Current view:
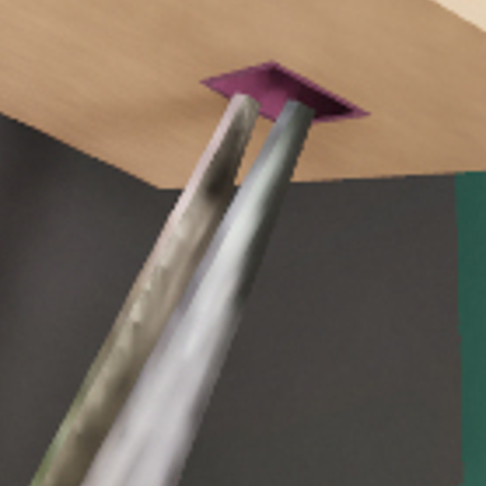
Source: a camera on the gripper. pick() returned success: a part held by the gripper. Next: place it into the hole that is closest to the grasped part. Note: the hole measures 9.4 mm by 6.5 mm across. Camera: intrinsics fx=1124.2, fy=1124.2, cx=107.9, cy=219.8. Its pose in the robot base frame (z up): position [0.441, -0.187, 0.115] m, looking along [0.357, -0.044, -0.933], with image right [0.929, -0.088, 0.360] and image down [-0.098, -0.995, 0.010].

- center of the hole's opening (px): (279, 97)
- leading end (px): (274, 101)
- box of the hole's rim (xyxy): [207, 67, 358, 123]
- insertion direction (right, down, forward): [0.37, -0.92, 0.13]
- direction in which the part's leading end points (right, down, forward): [0.41, -0.91, 0.02]
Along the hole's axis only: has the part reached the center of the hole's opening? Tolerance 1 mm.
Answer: yes
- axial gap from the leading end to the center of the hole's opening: 0.5 mm
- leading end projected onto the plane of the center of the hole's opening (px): (277, 94)
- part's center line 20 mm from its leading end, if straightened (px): (162, 388)
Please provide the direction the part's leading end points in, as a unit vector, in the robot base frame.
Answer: [0.48, 0.87, 0.12]
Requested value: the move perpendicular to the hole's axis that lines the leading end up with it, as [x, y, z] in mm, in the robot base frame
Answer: [0.4, -0.2, -0.4]
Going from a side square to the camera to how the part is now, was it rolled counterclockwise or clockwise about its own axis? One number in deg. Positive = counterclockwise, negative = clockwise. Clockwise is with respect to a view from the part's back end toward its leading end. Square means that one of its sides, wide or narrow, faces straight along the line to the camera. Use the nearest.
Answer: -35
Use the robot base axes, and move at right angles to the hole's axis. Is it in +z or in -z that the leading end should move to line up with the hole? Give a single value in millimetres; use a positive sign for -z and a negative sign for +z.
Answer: +0.4
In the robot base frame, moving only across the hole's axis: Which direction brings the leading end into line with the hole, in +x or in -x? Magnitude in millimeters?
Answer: +x, 0.4 mm
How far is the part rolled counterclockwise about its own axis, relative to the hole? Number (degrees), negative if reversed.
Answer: -11
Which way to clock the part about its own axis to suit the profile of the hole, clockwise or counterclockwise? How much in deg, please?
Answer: counterclockwise, 11°
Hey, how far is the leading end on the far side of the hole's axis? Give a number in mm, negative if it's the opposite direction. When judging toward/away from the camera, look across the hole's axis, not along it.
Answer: -0.5
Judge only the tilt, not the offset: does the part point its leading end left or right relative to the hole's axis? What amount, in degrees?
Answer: right, 3°
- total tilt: 7°
